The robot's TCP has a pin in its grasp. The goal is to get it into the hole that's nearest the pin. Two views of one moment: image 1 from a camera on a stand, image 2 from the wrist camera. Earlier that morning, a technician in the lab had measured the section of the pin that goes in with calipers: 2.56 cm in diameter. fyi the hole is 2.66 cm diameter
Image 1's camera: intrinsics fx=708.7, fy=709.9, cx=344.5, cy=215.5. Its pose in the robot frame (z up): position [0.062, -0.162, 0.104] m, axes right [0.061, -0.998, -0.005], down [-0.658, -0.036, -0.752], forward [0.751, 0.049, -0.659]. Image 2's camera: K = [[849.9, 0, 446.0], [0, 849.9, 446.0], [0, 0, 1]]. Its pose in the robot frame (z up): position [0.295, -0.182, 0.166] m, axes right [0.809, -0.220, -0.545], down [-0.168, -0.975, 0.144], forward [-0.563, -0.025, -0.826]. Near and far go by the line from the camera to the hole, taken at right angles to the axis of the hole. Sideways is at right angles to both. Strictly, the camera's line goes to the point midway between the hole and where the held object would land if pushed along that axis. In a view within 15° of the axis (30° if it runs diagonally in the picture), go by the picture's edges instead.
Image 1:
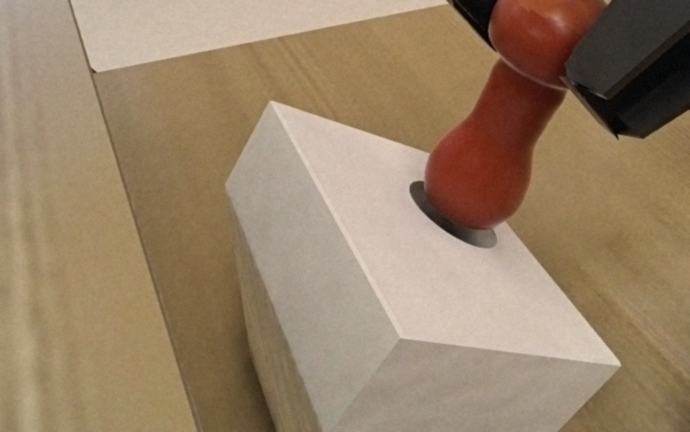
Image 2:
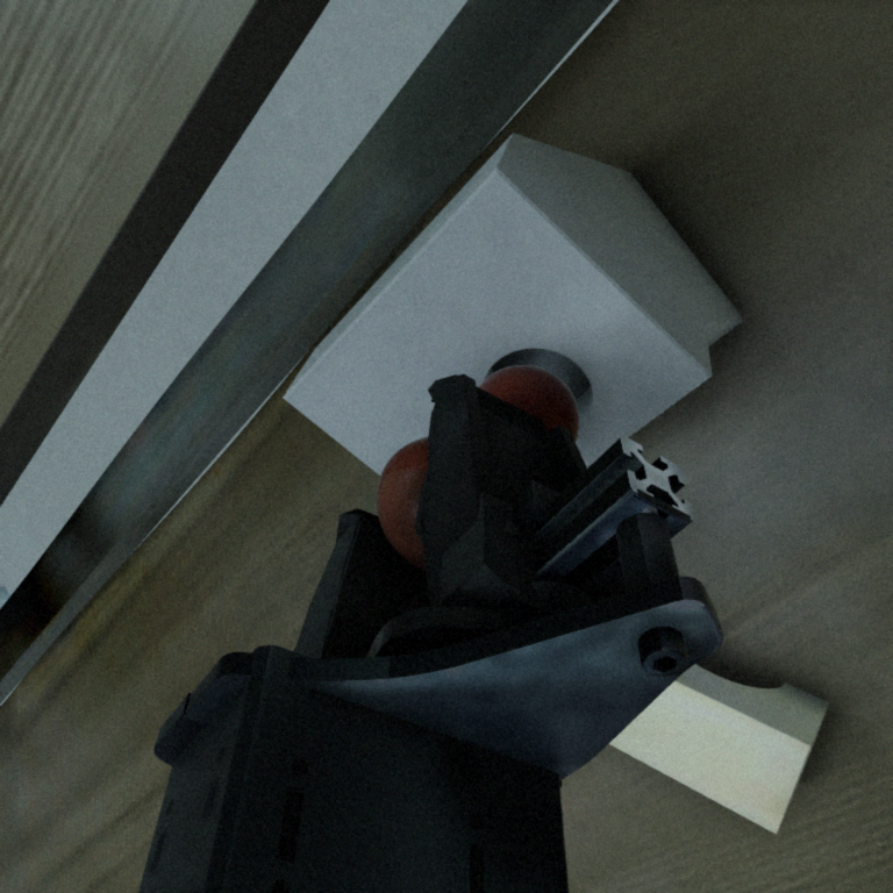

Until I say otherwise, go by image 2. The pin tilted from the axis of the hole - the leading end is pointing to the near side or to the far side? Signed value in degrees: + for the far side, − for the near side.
4

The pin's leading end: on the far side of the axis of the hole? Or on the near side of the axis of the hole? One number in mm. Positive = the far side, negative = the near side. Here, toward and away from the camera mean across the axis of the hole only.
0.2

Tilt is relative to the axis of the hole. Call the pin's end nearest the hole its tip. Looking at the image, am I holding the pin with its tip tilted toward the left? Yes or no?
No

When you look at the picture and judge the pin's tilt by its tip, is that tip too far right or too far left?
The tip is too far right.
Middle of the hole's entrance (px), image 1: (453, 213)
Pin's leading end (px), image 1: (463, 201)
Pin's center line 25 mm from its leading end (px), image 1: (507, 121)
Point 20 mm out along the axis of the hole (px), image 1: (499, 150)
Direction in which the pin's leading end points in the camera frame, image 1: [-0.30, 0.72, 0.62]
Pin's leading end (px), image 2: (534, 407)
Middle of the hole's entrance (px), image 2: (536, 398)
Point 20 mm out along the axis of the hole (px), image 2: (527, 444)
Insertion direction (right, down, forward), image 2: [0.19, -0.56, 0.81]
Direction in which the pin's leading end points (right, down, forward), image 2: [0.43, -0.43, 0.79]
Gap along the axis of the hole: 4.3 mm
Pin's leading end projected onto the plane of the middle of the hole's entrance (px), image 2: (536, 398)
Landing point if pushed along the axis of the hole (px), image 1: (454, 213)
